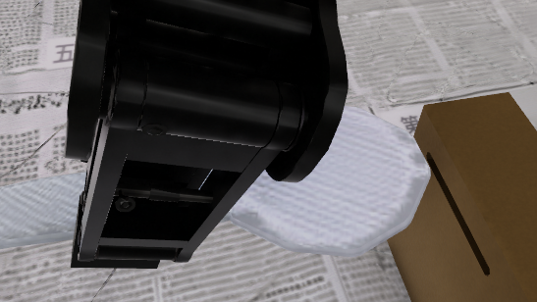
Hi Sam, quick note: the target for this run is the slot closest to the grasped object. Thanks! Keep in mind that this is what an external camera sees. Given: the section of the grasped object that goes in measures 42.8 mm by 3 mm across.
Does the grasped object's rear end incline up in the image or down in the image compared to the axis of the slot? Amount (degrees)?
up, 1°
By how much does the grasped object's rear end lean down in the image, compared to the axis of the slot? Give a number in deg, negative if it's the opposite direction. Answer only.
-1
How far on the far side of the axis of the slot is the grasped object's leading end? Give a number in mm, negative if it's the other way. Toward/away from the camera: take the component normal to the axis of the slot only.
-11.5
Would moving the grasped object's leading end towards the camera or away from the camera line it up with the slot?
away
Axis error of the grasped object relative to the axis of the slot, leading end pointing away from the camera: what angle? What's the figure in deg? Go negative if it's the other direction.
0
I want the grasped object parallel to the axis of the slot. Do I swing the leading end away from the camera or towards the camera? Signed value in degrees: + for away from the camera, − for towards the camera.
0
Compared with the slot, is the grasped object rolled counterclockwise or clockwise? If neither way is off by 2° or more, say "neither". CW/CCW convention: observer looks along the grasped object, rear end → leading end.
neither
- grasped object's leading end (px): (422, 154)
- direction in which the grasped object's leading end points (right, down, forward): [0.98, -0.15, 0.15]
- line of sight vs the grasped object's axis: 66°
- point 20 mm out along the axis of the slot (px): (391, 220)
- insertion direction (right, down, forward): [0.97, -0.16, 0.16]
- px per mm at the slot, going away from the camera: 1.6
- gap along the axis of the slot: 11.8 mm
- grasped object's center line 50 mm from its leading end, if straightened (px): (238, 185)
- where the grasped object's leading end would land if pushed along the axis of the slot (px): (462, 147)
